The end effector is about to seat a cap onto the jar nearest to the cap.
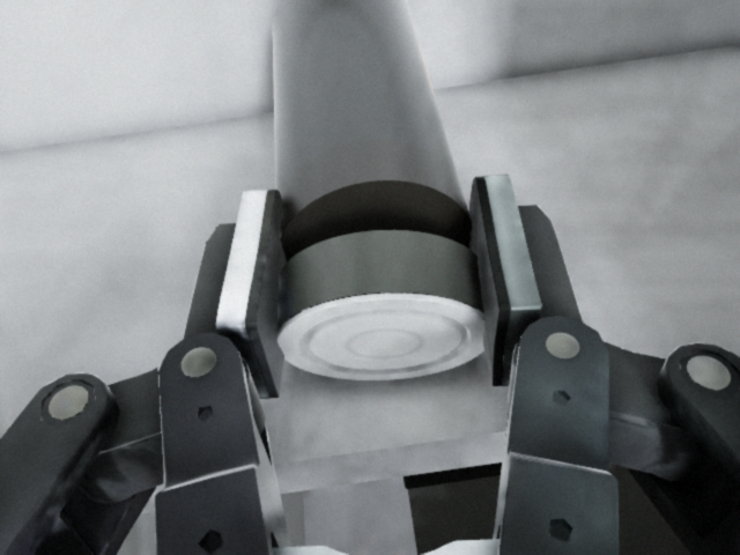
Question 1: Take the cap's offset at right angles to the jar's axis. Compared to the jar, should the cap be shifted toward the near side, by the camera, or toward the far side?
Toward the near side, 1 mm.

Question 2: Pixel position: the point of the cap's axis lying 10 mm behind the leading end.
(384, 331)

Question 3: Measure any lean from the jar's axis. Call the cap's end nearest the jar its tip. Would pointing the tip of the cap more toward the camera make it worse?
Yes

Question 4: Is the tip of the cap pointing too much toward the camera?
Yes

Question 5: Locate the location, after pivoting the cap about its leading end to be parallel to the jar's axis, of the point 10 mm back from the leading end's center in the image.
(387, 325)

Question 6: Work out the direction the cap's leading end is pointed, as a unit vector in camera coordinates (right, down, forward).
[-0.04, -0.88, 0.46]

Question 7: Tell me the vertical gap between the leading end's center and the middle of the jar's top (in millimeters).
7 mm

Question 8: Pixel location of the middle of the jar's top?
(376, 255)

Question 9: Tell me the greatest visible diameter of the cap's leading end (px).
206 px

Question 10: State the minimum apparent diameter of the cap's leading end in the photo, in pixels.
95 px

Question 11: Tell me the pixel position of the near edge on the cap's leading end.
(370, 230)

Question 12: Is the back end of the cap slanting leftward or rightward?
It slants leftward.

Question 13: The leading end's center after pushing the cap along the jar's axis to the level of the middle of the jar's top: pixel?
(377, 257)
